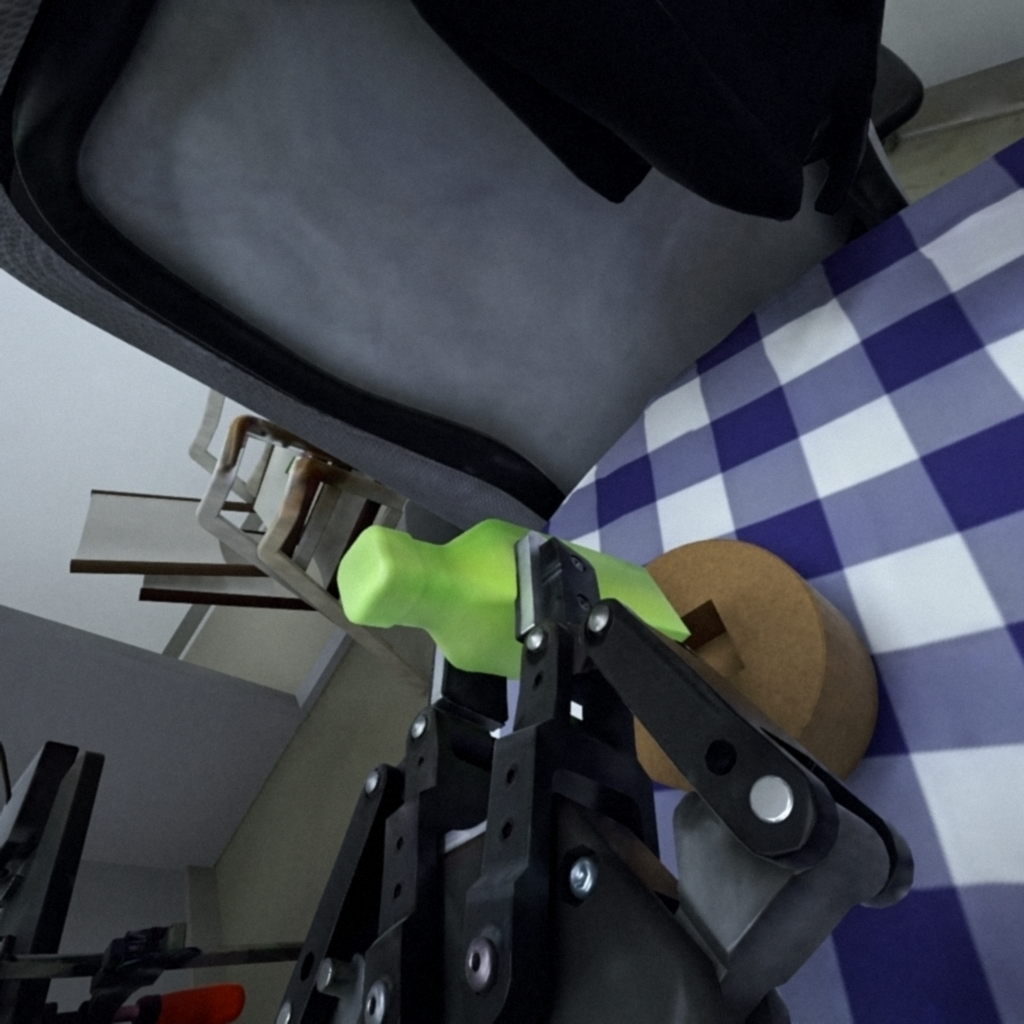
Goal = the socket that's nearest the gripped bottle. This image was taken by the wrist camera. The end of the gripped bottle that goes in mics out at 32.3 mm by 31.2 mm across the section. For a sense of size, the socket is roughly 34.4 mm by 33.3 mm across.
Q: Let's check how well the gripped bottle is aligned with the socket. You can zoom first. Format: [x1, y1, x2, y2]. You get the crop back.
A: [350, 400, 810, 860]
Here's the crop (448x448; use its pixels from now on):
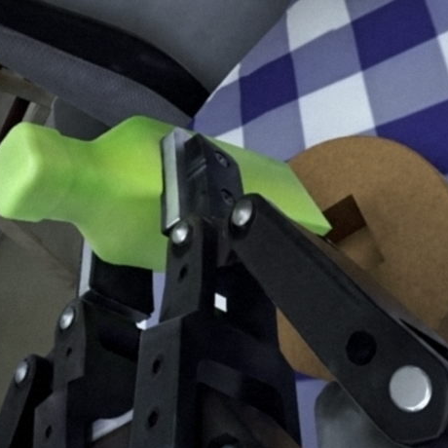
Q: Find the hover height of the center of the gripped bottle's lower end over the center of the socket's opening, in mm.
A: 36.0 mm
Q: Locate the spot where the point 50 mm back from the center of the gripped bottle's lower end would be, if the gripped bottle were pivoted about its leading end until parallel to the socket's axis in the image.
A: x=195, y=171
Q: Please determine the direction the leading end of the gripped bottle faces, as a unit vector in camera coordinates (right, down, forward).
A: [0.70, 0.24, 0.67]
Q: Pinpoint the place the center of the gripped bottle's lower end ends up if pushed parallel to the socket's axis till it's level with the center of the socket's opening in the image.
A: x=332, y=250
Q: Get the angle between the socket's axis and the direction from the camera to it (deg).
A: 35 deg
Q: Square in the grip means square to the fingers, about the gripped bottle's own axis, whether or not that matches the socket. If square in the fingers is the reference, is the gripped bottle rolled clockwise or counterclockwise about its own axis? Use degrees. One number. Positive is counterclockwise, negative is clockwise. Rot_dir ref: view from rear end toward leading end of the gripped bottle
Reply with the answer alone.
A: 7
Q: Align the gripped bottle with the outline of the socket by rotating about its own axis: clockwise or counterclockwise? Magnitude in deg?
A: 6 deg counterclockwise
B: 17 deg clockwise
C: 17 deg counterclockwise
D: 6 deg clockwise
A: D
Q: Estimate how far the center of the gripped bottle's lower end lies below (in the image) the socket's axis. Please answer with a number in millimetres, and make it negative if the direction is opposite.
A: 1.8
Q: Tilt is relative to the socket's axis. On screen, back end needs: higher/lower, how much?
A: Higher, 11°
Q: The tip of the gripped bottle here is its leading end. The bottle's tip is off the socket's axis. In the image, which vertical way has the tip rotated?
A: Up
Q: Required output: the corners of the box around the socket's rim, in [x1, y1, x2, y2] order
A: [287, 193, 385, 301]
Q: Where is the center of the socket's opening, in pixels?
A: x=332, y=246
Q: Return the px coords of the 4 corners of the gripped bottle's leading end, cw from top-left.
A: x=237, y=215, x=290, y=165, x=334, y=229, x=274, y=279
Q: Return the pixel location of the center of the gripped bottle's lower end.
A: x=282, y=221
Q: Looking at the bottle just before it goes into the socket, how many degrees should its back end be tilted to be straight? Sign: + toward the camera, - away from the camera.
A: -8°
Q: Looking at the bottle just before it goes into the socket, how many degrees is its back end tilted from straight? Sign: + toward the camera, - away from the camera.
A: +8°
